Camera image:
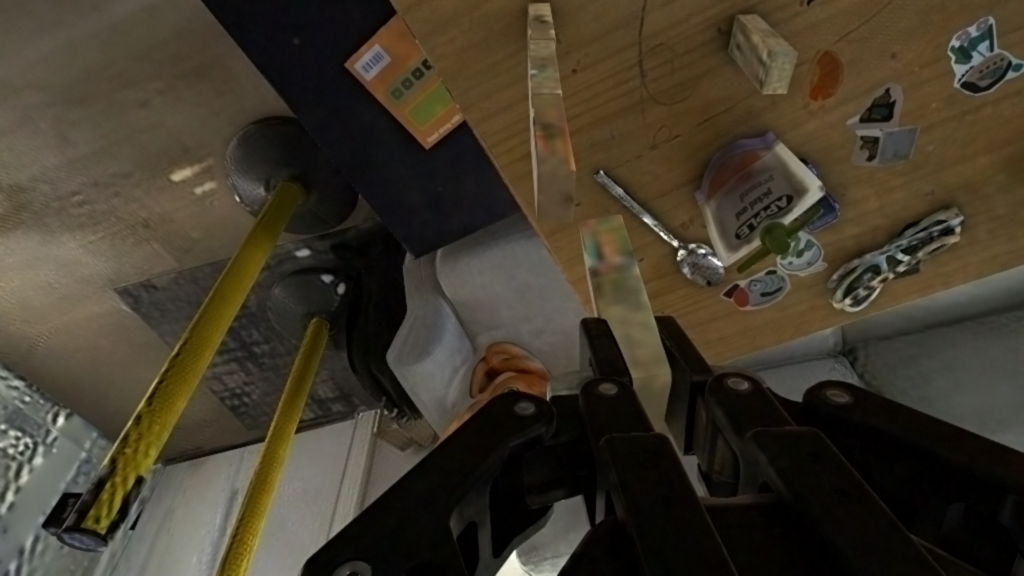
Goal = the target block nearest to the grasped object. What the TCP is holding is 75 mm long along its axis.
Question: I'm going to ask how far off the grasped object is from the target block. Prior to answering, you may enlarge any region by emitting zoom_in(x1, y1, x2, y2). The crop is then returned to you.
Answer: zoom_in(300, 40, 730, 470)
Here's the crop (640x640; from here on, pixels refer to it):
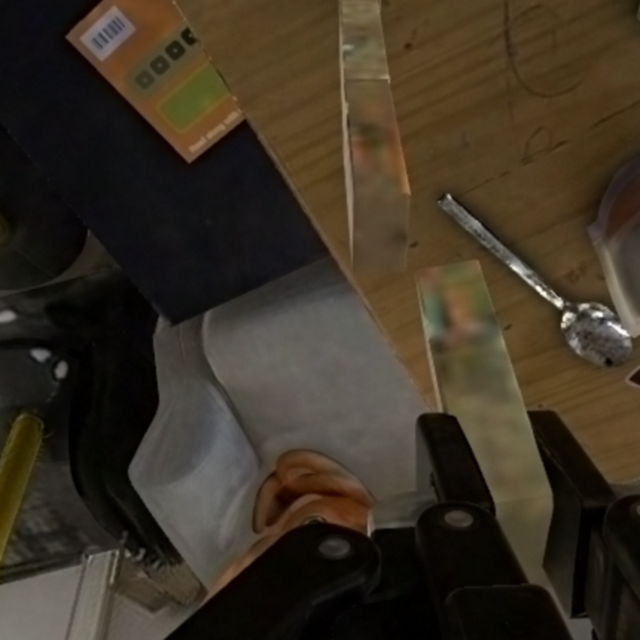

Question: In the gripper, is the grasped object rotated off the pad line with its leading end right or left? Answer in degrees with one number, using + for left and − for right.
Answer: -1

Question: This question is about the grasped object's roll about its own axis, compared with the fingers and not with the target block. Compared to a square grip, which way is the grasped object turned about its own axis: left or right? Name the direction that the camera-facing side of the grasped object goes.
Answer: Left

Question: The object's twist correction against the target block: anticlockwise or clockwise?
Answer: The twist correction is clockwise.

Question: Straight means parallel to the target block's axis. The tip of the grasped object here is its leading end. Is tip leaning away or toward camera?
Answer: away

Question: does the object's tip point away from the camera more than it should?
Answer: yes

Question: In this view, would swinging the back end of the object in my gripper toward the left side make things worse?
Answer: No

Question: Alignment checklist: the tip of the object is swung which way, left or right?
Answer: left

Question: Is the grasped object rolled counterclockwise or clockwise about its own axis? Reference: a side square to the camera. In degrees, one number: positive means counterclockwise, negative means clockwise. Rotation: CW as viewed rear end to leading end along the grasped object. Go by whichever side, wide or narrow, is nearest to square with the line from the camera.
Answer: -6
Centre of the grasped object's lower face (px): [451, 307]
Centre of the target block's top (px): [380, 235]
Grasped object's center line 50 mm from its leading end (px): [488, 448]
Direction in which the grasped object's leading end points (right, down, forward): [-0.02, -0.61, 0.79]
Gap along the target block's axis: 32.6 mm
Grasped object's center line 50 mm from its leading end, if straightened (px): [482, 457]
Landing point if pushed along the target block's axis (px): [436, 235]
